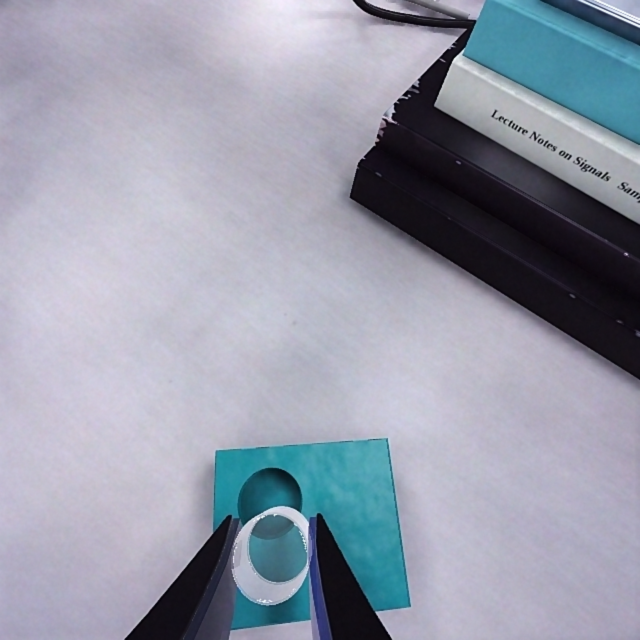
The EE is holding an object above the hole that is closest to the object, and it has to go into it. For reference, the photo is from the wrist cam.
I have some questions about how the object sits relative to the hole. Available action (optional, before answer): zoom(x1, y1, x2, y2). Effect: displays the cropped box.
zoom(130, 360, 410, 640)
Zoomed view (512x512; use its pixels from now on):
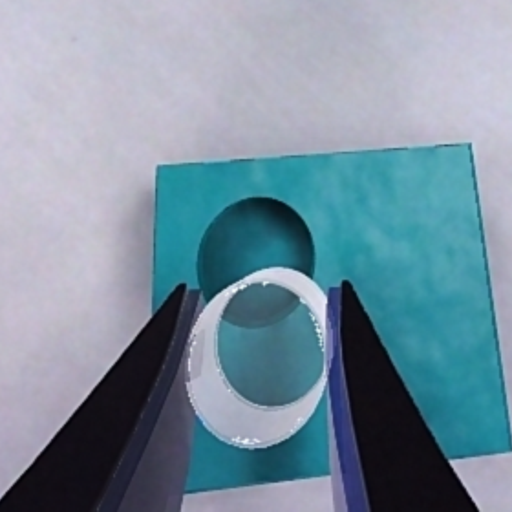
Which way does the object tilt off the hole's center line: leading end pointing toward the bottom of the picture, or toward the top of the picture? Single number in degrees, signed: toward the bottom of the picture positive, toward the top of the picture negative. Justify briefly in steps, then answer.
Leading end at (274, 336)
20 mm back along its center line: (260, 354)
If it were straight, that would be at (273, 364)
The difference has a component of 10.2 px toward the top of the picture
At about 8.43 px/mm, that's 10.2 / 8.43 = 1.2 mm
Its back end leans asin(1.2 / 20) = 3° that way, so its leading end points toward the bottom of the picture
=> 3
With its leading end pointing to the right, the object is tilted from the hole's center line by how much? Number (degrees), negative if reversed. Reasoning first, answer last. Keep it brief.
Leading end at (274, 336)
20 mm back along its center line: (260, 354)
If it were straight, that would be at (273, 364)
The difference has a component of 13.5 px to the left
At about 7.2 px/mm, that's 13.5 / 7.2 = 1.9 mm
Its back end leans asin(1.9 / 20) = 5° that way, so its leading end points to the right
=> 5
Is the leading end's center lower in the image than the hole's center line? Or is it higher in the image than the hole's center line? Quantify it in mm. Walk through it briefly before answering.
Leading end at (274, 336), hole at (256, 260)
Gap along the axis ≈ 8.4 mm
Pushed straight in, it lands at (275, 327)
Its miss has a component of 67.6 px toward the bottom of the picture
Scale that way ≈ 6.25 px/mm
Offset = 67.6 / 6.25 = 10.8 mm
=> Lower, 10.8 mm
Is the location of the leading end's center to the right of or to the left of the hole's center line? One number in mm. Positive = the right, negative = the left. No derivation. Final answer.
3.9
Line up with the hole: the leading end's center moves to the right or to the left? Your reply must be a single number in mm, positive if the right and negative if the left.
-3.9
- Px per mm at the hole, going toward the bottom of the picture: 6.1
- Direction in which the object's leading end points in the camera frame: [0.00, 0.44, 0.90]
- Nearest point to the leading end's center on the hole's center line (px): (254, 264)
